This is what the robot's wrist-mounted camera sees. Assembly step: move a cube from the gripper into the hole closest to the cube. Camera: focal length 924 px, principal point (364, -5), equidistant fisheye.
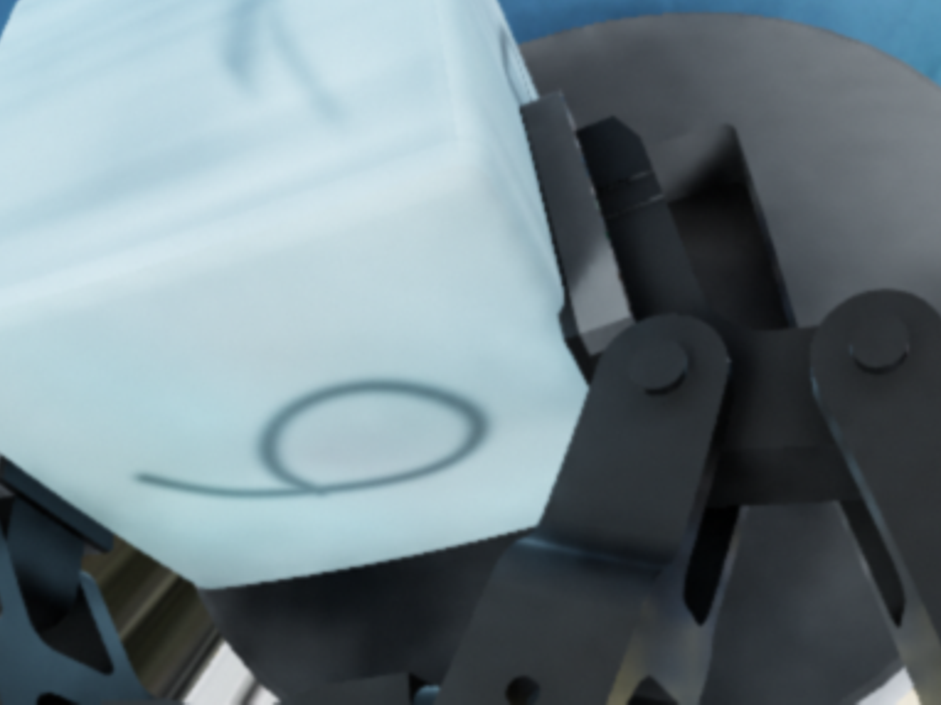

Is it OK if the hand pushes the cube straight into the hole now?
Not yet. Roll the cube 7° clockwise, as seen from its rear end. Shift the cube 30.4 mm right and 1.8 mm farther from the camera. Then guide it straight in.
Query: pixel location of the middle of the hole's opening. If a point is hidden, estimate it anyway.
(579, 315)
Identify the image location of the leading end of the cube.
(399, 363)
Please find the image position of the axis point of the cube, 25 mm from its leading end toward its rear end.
(335, 276)
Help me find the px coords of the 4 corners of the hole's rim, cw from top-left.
(398, 212), (732, 120), (829, 445), (377, 533)
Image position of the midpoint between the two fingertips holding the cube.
(299, 239)
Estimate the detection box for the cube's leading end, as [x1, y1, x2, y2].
[204, 152, 655, 594]
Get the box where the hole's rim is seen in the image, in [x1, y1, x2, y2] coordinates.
[377, 120, 829, 533]
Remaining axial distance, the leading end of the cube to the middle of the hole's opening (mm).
15.8 mm
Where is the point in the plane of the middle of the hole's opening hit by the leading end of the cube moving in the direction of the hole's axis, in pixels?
(433, 408)
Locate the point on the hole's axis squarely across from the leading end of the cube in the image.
(555, 263)
